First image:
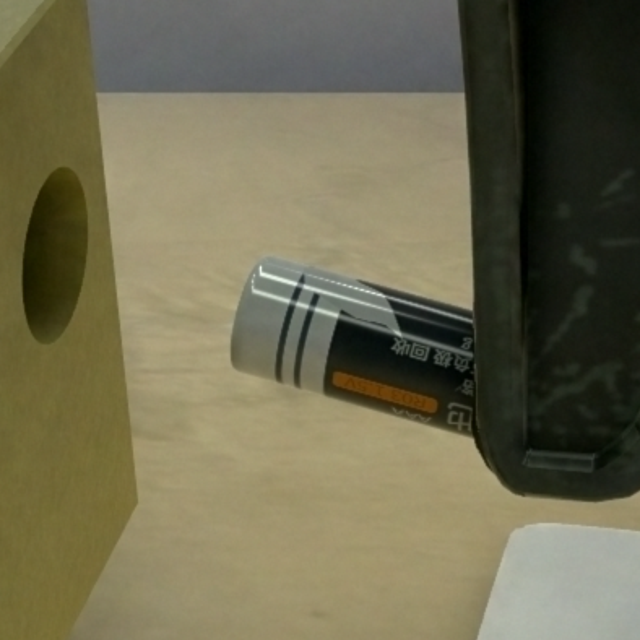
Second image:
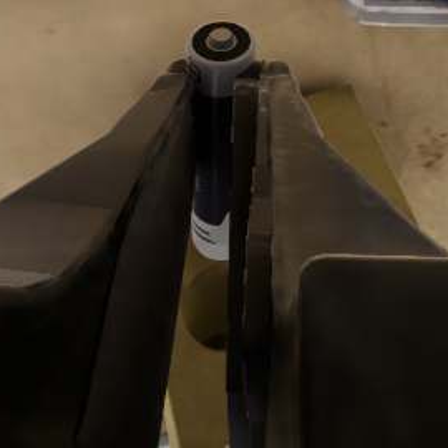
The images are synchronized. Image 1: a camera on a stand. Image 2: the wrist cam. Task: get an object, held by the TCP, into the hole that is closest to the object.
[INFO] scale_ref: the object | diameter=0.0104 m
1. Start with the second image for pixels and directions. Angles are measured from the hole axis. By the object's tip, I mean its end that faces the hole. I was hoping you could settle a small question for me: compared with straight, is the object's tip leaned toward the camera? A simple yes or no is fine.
Yes
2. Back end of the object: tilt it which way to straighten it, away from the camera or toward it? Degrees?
Toward the camera, 8.1°
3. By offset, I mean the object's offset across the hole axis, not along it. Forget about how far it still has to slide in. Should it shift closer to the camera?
Yes
